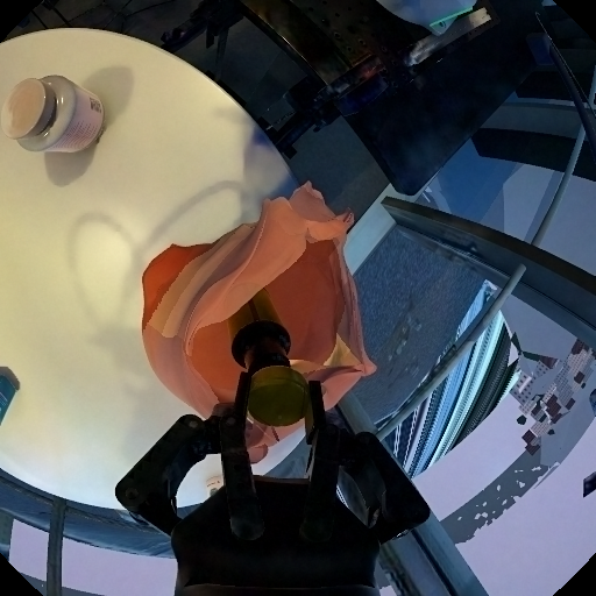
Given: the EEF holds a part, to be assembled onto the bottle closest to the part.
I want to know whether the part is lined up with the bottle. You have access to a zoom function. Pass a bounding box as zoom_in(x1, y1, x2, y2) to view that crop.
zoom_in(220, 310, 340, 430)
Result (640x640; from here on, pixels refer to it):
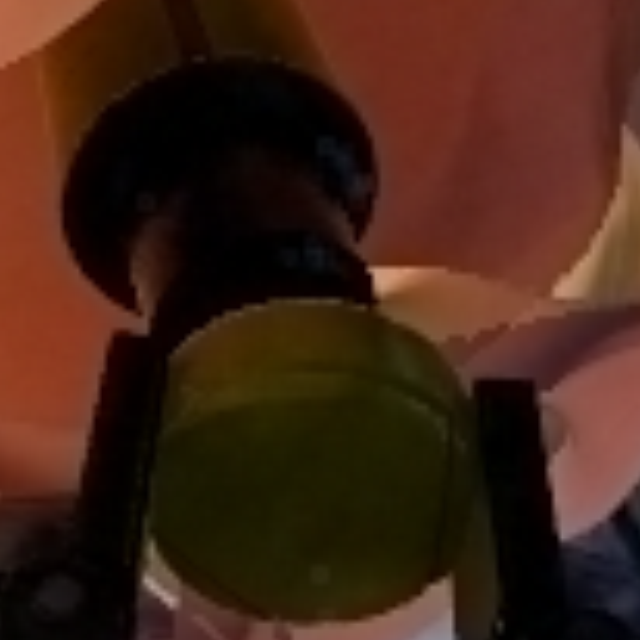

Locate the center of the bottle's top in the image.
(264, 322)

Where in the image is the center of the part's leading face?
(309, 426)

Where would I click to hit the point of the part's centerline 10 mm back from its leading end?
(310, 480)

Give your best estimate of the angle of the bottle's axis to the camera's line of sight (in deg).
45

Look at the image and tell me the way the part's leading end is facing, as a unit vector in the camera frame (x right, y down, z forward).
[-0.06, -0.36, 0.93]

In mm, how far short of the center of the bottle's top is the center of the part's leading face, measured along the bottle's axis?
25 mm

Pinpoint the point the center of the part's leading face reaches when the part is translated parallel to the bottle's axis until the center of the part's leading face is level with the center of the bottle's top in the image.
(263, 298)

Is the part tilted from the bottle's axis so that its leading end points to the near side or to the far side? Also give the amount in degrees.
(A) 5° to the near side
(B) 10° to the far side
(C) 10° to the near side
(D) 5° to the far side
B

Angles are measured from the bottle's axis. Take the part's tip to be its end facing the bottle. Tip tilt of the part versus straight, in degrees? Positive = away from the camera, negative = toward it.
+10°

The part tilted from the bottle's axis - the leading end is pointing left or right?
right

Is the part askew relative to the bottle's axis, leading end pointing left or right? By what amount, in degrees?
13° right

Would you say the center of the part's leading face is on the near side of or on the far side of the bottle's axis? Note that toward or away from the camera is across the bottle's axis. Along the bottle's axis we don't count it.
near side

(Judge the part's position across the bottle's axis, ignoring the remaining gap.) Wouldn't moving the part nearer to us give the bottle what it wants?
No
